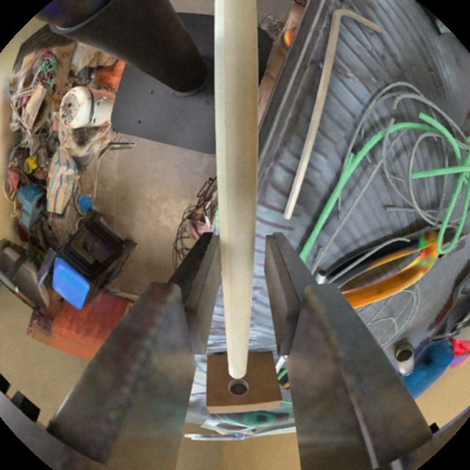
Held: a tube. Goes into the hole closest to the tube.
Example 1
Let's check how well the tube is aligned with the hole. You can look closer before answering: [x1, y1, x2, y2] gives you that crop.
[200, 330, 300, 430]
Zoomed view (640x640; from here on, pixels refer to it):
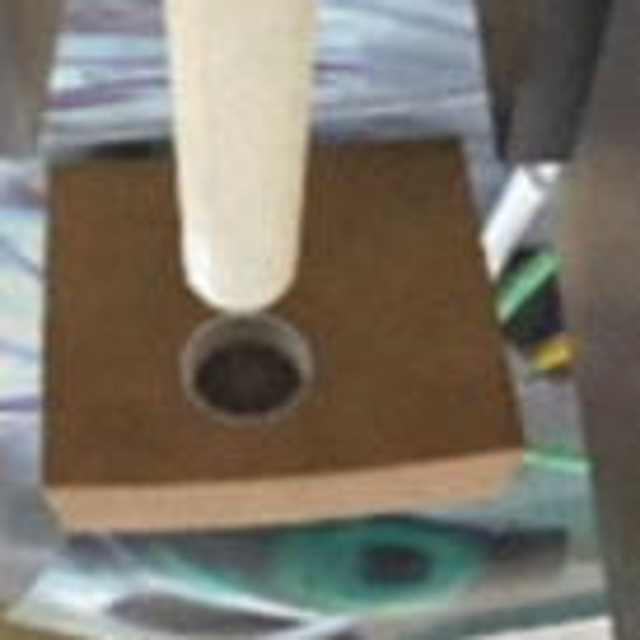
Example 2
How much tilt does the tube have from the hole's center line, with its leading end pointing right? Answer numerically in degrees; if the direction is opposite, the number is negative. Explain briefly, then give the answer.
Leading end at (240, 265)
50 mm back along its center line: (240, 90)
If it were straight, that would be at (232, 79)
The difference has a component of 7.3 px right
At about 9.32 px/mm, that's 7.3 / 9.32 = 0.8 mm
Its back end leans asin(0.8 / 50) = 1° that way, so its leading end points left
=> -1
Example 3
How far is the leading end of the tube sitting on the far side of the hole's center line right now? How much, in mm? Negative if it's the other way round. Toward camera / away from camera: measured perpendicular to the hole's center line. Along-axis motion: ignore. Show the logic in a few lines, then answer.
Leading end at (240, 265), hole at (246, 366)
Gap along the axis ≈ 57.8 mm
Pushed straight in, it lands at (245, 395)
Its miss has a component of 28.9 px closer to the camera
Scale that way ≈ 5.0 px/mm
Offset = 28.9 / 5.0 = 5.8 mm
=> -5.8
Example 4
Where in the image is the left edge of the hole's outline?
(186, 367)
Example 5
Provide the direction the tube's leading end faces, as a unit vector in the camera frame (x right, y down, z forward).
[0.01, 0.88, 0.48]
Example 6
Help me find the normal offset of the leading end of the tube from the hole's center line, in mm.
5.8 mm
